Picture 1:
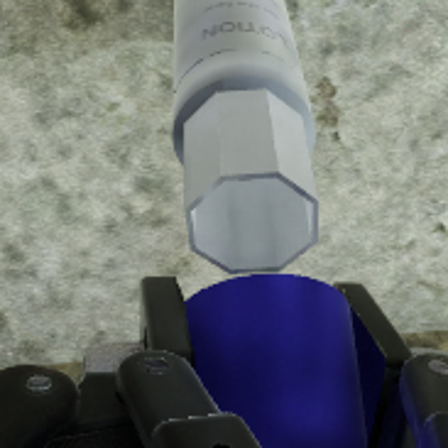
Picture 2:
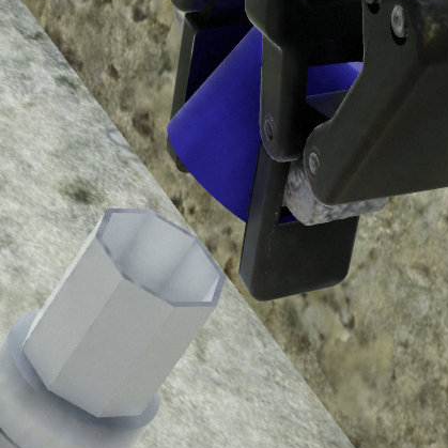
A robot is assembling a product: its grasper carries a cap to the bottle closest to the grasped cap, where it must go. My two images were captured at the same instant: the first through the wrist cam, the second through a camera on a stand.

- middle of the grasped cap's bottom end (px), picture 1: (261,322)
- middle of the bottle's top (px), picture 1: (252,226)
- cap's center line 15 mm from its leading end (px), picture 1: (267,389)
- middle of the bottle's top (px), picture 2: (162,256)
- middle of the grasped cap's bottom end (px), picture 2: (237,180)
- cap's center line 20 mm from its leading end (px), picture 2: (300,108)
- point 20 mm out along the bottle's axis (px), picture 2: (209,185)
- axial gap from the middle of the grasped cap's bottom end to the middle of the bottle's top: 21.4 mm
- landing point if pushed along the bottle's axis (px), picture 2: (186,256)
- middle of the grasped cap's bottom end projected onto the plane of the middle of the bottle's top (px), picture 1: (255,250)

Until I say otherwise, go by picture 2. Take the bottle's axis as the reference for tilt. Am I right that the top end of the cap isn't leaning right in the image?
No

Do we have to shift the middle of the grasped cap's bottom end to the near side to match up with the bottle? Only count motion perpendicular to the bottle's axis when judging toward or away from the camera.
yes

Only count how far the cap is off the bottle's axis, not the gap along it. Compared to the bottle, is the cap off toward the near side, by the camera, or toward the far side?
Toward the far side, 5.8 mm.

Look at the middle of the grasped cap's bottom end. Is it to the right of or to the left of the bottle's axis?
right

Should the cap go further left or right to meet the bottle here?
left

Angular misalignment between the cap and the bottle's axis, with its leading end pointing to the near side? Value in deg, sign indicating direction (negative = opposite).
10

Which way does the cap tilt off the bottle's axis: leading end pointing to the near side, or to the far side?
near side

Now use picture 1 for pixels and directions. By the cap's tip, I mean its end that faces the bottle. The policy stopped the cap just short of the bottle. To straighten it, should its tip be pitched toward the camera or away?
Its tip should be pitched away from the camera.
